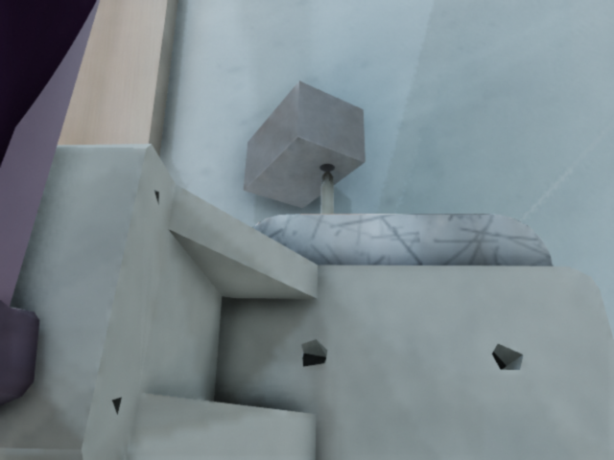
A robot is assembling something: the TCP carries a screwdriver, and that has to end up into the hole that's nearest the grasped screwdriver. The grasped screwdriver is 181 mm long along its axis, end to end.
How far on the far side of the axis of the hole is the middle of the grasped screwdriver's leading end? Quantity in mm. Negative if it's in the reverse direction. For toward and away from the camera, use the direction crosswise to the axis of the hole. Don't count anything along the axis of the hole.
-0.3
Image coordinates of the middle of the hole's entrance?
(327, 167)
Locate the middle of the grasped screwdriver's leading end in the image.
(327, 171)
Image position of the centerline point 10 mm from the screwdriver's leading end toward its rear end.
(327, 192)
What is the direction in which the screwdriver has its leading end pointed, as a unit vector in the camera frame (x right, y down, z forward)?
[0.03, -0.90, 0.44]
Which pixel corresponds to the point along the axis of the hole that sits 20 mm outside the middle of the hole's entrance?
(327, 209)
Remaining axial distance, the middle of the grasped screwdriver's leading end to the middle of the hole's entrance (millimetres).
2.1 mm
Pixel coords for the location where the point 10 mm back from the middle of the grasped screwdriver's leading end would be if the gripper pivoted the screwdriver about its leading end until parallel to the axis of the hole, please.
(327, 192)
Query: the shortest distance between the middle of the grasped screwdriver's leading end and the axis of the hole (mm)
0.3
